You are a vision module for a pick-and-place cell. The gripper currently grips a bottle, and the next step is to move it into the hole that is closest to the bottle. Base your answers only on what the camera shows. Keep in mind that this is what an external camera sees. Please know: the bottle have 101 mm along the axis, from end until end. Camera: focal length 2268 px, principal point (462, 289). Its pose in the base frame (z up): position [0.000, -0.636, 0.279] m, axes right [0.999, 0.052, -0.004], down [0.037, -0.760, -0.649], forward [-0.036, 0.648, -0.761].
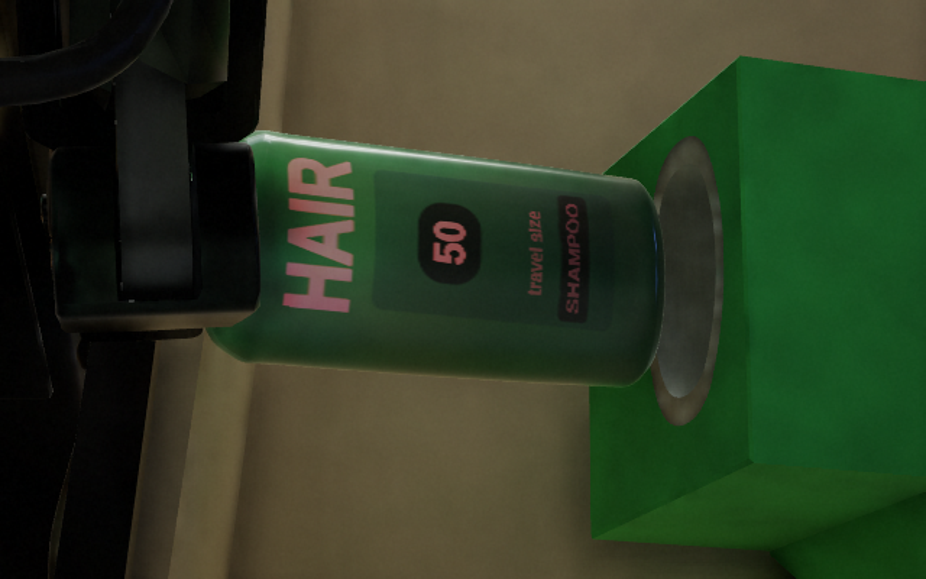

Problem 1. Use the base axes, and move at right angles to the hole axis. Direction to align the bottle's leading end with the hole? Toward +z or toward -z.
+z

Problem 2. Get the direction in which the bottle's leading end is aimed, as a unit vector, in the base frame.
[0.93, 0.19, -0.31]

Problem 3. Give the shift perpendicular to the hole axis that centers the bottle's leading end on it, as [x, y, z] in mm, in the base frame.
[1.7, -1.8, 4.3]

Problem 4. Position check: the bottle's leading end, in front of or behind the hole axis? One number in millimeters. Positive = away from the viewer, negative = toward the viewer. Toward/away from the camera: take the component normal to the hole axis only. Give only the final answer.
+4.7

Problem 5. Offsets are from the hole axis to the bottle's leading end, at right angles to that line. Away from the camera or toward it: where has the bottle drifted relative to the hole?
Away from it

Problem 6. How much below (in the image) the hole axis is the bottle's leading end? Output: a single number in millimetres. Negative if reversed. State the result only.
+1.6

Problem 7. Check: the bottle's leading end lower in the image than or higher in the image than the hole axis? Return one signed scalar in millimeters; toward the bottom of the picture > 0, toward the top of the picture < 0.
+1.6
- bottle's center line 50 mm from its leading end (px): (391, 258)
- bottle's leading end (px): (641, 283)
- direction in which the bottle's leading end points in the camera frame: [0.94, 0.09, 0.33]
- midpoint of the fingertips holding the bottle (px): (137, 259)

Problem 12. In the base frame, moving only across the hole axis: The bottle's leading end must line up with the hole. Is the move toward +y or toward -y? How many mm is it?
-y, 1.8 mm

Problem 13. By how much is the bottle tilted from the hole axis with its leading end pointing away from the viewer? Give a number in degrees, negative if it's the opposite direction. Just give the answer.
+1.5

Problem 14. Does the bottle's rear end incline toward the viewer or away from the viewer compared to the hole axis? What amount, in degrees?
toward, 1.5°
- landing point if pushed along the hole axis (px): (672, 287)

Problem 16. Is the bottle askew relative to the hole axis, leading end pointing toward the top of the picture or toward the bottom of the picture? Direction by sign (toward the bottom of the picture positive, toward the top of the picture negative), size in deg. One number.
-0.2
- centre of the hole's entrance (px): (682, 279)
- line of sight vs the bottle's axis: 66.4°
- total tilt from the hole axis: 1.5°
